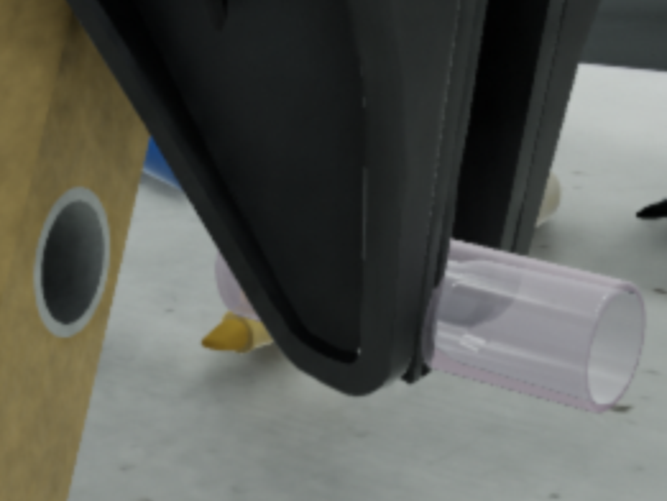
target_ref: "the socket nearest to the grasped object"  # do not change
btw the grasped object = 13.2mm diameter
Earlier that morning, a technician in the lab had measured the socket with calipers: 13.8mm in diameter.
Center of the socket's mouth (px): [73, 262]
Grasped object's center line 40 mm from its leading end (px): [616, 348]
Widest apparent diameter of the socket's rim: 125 px
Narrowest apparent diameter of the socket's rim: 61 px

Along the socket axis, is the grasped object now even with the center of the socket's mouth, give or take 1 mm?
No
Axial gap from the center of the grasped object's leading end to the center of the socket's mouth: 20 mm
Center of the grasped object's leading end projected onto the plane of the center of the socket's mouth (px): [93, 235]
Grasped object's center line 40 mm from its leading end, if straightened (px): [657, 307]
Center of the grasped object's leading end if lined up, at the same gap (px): [238, 285]

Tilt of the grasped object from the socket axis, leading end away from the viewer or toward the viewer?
Away

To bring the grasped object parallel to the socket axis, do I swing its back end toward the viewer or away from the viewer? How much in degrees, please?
Away, 16°

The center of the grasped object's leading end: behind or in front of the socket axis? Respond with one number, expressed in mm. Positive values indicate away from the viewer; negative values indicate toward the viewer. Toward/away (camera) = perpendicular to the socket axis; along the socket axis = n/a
4

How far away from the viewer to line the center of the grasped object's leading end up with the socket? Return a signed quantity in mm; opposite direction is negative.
-4

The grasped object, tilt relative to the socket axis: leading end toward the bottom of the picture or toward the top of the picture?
Up

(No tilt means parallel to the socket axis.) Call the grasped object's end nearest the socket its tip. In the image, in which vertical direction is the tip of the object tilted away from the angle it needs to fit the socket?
Up
